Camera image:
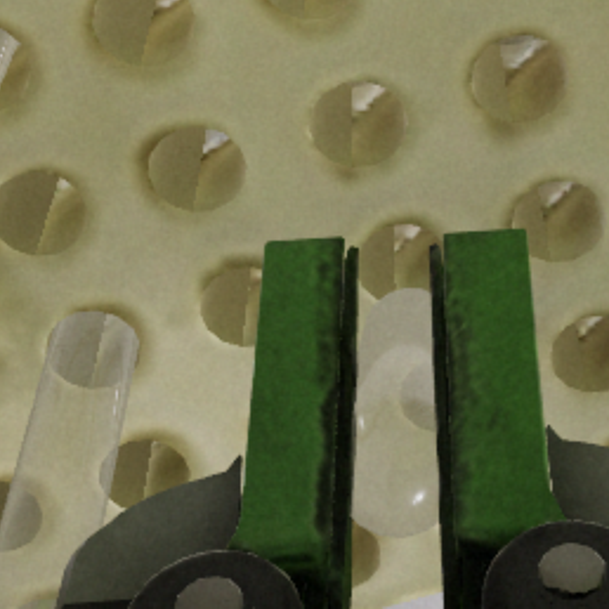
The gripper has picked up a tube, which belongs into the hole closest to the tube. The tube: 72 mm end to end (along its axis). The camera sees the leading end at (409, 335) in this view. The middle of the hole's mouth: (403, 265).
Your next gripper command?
Swing the tube's tail end 28° away from the camera, pivoting on its leading end. Shift the tube 0.5 mm left. Then push it straight in.
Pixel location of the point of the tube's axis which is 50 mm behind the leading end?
(402, 422)
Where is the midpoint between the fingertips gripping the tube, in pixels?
(397, 341)
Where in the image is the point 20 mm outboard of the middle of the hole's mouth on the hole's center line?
(406, 363)
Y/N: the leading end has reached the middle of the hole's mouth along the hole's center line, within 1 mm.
no
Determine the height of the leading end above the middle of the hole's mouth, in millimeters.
14.6 mm
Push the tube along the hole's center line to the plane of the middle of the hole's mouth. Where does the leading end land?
(407, 264)
